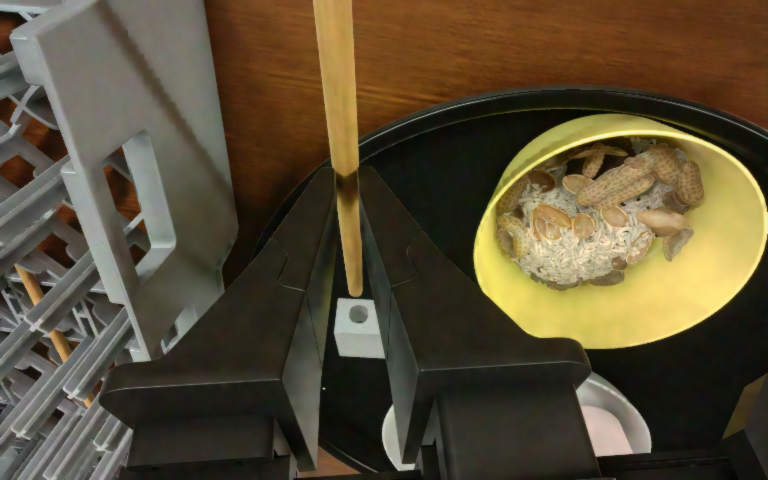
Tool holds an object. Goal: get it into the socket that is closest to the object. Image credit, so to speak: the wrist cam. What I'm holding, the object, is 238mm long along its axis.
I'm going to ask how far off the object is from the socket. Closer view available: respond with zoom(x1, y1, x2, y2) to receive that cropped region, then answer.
zoom(300, 260, 400, 360)
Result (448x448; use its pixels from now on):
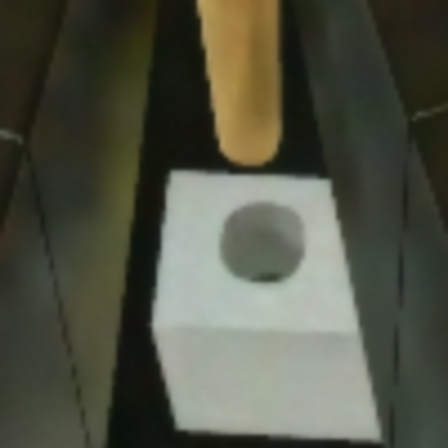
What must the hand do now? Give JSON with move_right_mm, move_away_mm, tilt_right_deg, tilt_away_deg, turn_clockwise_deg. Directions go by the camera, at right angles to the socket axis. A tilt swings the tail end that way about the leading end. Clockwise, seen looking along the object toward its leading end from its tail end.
{"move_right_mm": 0.0, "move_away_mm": -2.5, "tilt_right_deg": -1, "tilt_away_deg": 11, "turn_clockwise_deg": 0}
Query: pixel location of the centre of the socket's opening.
(263, 242)
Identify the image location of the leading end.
(249, 138)
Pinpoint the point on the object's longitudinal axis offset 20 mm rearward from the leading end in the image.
(245, 87)
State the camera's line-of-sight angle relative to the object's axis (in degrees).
16°
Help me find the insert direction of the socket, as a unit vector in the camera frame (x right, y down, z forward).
[0.01, 0.53, 0.85]
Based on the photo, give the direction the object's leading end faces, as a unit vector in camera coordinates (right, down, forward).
[-0.03, 0.36, 0.93]
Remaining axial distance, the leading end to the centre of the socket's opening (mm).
23.3 mm
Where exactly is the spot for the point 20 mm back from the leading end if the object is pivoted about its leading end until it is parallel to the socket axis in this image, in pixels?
(239, 55)
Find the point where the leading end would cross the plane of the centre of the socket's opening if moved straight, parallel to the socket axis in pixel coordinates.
(260, 223)
